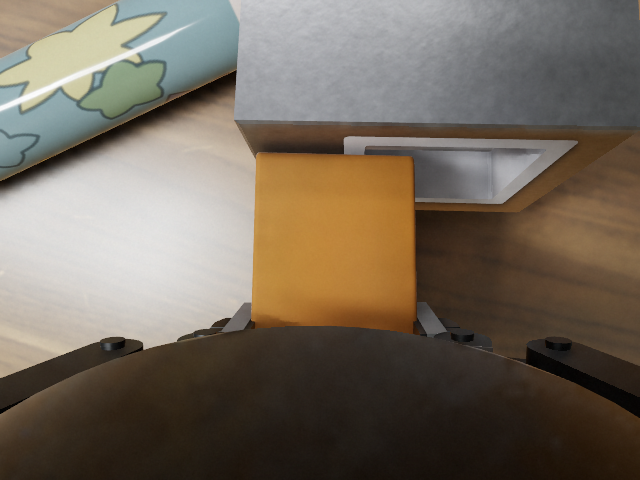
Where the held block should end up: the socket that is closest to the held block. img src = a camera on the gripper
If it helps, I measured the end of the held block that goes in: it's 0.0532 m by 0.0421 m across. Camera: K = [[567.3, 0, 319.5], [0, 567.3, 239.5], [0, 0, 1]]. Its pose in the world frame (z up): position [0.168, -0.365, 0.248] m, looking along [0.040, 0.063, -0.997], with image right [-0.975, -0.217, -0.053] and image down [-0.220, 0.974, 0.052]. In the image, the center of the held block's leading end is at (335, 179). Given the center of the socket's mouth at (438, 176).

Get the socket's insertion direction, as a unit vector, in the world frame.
[0.19, -0.96, -0.20]
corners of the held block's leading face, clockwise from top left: (255, 149), (415, 153), (396, 201), (277, 197)
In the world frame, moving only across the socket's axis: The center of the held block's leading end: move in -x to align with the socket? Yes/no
yes
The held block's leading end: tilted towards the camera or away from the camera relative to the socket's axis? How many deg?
0.6° away
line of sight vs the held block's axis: 74.5°
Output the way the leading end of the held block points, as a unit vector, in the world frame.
[0.19, -0.96, -0.22]
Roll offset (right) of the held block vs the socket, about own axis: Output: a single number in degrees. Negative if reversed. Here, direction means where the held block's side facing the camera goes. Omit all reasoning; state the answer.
0.5
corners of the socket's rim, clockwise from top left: (365, 145), (548, 148), (491, 199), (360, 196)
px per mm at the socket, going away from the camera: 0.9
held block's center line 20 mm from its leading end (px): (333, 243)
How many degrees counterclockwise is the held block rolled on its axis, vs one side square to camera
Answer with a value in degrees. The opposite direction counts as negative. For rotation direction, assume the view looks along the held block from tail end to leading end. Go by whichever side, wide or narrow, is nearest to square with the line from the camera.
1.2
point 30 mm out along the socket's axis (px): (437, 274)
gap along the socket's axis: 0.002 m
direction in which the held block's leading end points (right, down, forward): [0.04, -0.99, 0.16]
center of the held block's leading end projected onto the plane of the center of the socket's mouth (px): (336, 173)
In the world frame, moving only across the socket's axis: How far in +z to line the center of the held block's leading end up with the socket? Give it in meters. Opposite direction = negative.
-0.001
